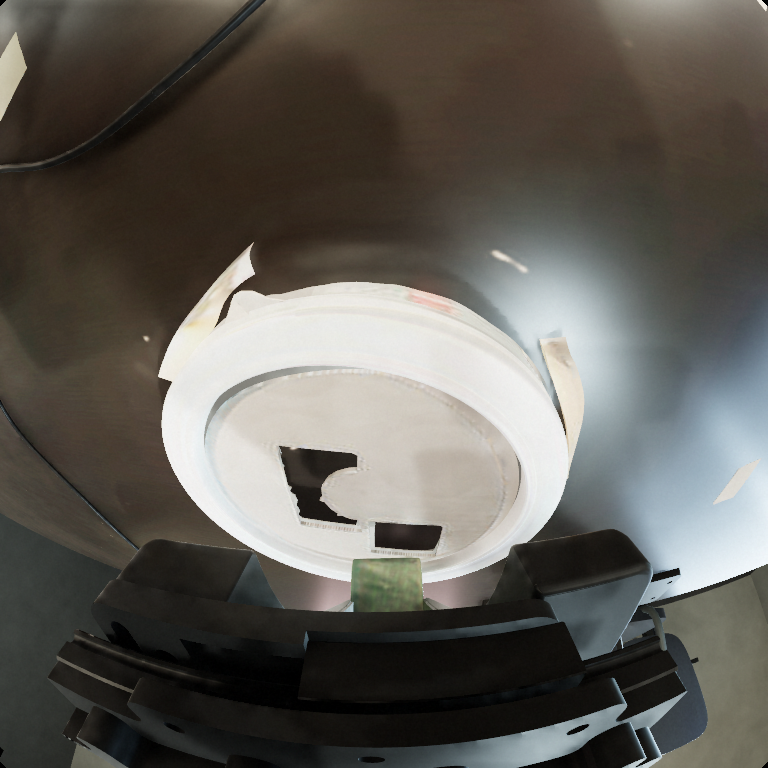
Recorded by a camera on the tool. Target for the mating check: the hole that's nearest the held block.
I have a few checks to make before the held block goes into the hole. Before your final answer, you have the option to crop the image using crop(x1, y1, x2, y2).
crop(300, 480, 480, 660)
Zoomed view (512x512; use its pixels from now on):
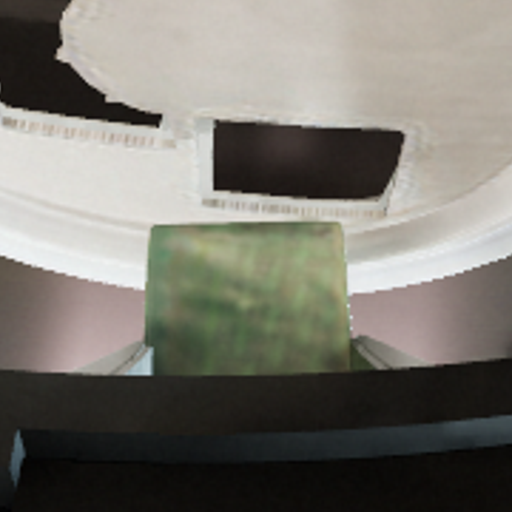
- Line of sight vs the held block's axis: 70 degrees
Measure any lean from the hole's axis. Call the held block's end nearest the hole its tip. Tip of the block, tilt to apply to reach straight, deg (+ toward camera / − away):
-5°
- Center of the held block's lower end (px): (248,250)
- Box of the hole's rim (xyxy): [193, 117, 408, 219]
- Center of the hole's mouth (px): (297,173)
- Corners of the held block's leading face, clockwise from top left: (146,220), (344,215), (336,274), (165,278)
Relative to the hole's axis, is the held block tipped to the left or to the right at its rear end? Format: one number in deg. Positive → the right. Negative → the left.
6
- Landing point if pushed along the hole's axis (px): (259,138)
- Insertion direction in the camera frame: [0.09, -0.60, 0.80]
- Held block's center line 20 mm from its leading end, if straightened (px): (236,363)
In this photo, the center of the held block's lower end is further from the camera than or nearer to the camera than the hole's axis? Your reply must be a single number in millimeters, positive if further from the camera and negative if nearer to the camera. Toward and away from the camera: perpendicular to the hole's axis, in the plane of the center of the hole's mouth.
-11.7
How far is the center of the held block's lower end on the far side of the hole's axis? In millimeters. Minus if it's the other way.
-11.7
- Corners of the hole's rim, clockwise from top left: (193,117), (408,129), (388,219), (201,207)
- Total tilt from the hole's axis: 8 degrees
